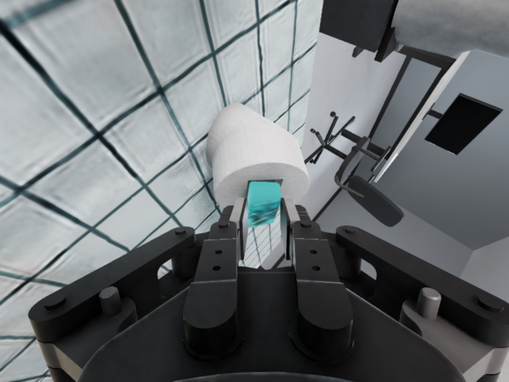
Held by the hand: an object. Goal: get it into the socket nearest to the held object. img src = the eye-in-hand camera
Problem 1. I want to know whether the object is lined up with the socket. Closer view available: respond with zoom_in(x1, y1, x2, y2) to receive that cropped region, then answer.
zoom_in(210, 150, 310, 250)
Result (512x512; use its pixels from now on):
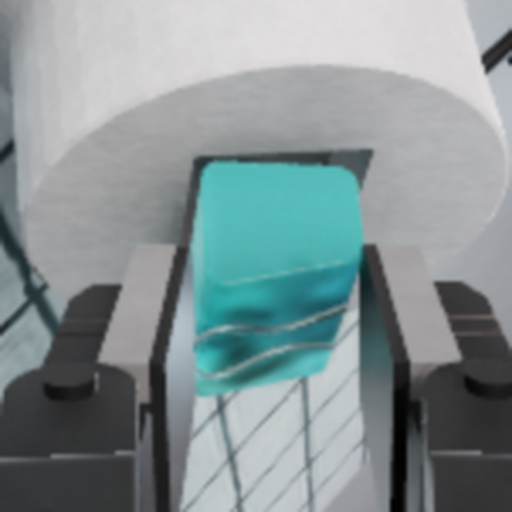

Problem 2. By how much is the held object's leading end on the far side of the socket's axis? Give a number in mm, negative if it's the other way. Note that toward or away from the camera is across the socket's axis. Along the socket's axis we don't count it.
-1.7

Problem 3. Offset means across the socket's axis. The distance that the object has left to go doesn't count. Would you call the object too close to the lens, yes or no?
Yes
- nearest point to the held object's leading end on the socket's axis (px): (270, 231)
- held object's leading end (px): (264, 226)
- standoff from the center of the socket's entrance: 1.8 mm

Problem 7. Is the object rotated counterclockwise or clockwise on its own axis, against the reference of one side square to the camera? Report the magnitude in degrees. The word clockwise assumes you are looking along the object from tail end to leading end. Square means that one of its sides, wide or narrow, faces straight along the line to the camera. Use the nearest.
9.8° clockwise
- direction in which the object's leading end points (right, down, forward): [-0.04, -0.80, 0.60]

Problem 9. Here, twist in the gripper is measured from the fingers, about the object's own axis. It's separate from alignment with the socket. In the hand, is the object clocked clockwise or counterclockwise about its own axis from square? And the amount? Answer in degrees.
8.1° clockwise

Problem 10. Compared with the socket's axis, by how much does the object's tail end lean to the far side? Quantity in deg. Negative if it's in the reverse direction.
-4.2

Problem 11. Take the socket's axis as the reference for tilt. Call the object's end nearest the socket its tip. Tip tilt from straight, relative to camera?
4.2° away from the camera.
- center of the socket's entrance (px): (268, 220)
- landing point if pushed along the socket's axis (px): (262, 215)
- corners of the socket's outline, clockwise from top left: (193, 156), (375, 148), (330, 274), (173, 284)

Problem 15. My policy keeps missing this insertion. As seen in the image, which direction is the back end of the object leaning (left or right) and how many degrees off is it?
Left, 5.2 degrees

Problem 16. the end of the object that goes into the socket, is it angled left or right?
right
